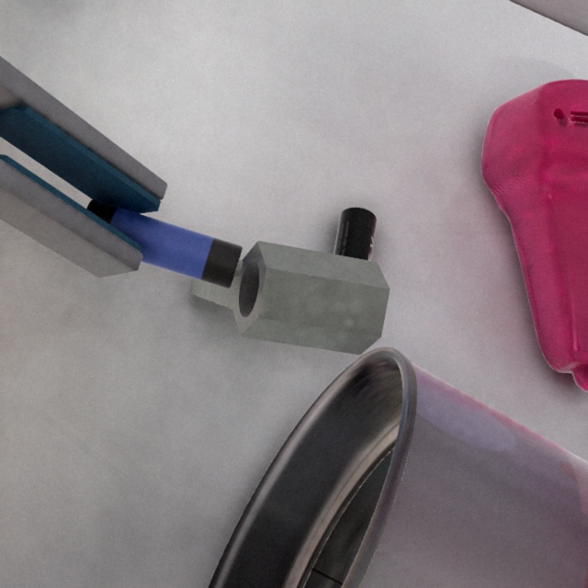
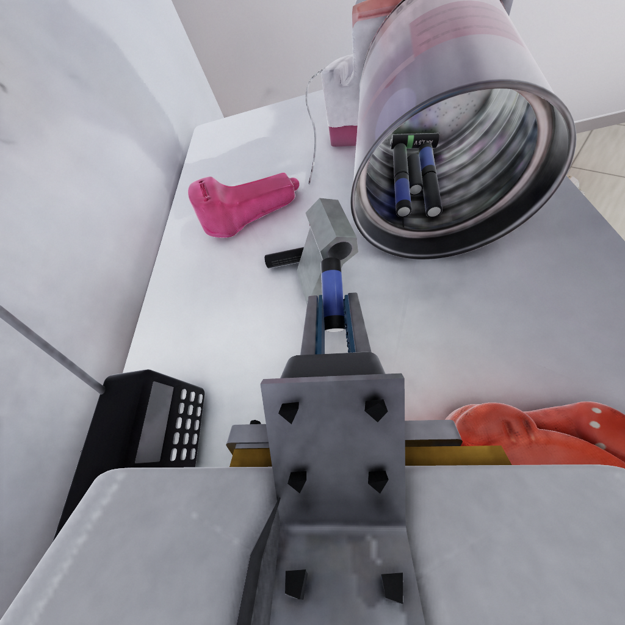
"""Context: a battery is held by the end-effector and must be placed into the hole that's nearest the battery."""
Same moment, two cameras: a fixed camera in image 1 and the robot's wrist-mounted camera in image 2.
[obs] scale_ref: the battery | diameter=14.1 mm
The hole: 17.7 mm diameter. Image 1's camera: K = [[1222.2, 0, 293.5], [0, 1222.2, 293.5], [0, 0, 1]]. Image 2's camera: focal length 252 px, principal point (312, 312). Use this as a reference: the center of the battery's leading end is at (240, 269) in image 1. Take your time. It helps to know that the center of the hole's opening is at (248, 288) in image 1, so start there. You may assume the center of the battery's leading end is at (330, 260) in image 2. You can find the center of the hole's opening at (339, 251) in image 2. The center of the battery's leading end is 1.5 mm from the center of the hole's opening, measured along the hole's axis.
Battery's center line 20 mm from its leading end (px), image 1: (179, 250)
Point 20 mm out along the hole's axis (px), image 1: (186, 278)
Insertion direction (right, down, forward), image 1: [0.92, 0.15, 0.36]
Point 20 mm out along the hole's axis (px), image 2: (349, 273)
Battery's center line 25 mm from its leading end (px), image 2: (332, 293)
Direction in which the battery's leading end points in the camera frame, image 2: [-0.04, -0.96, 0.26]
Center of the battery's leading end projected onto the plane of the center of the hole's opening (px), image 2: (329, 258)
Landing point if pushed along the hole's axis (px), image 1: (245, 269)

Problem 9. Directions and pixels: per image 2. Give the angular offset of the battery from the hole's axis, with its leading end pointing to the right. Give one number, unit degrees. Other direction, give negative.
+16.6

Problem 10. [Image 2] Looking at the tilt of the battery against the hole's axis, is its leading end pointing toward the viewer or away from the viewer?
Toward

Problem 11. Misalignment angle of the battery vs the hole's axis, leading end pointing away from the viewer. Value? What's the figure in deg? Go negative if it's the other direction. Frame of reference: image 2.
-11.2

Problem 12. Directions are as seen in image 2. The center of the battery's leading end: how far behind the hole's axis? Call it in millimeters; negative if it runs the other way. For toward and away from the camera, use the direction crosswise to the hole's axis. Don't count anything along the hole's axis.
+2

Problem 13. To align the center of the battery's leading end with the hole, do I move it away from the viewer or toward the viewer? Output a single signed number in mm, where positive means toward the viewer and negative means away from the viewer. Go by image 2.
+2
